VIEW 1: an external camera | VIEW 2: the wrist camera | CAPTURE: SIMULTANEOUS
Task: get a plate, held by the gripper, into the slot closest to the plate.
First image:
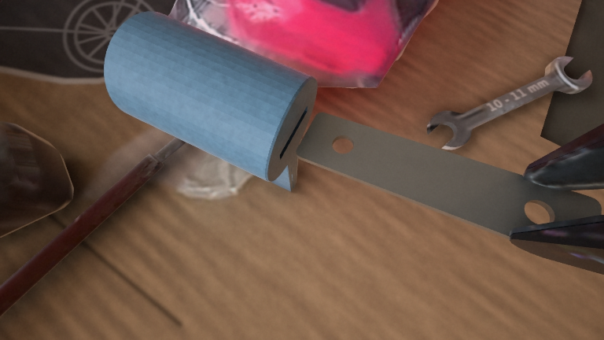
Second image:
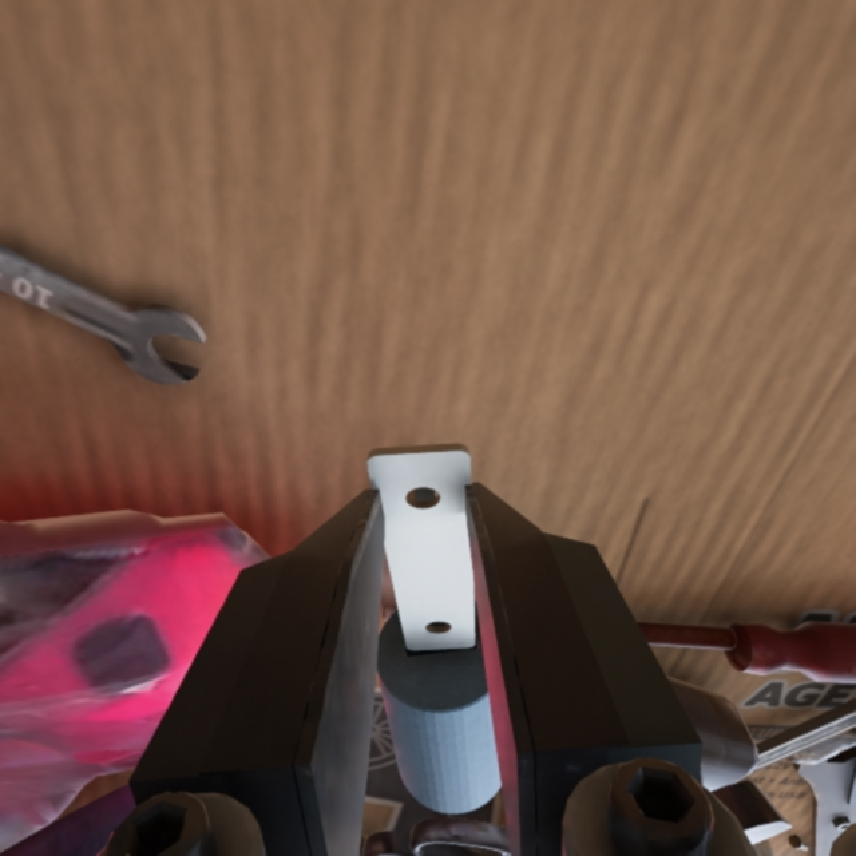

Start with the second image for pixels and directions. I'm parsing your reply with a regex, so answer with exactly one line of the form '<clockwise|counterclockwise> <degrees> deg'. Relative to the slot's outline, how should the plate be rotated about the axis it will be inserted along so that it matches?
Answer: counterclockwise 4.0 deg

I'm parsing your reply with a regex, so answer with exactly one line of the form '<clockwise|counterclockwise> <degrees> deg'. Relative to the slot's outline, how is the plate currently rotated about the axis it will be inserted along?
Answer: clockwise 4.0 deg

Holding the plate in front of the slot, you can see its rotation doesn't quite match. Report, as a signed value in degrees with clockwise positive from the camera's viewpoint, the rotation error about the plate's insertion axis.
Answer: +4.0 degrees

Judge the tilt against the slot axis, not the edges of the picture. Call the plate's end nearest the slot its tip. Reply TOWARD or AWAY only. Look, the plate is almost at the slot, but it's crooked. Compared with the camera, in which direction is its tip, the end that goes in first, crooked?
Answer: AWAY

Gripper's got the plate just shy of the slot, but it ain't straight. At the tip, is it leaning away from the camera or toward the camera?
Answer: Away

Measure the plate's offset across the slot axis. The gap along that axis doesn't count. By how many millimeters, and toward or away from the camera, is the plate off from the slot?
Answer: 2.7 mm toward the camera.
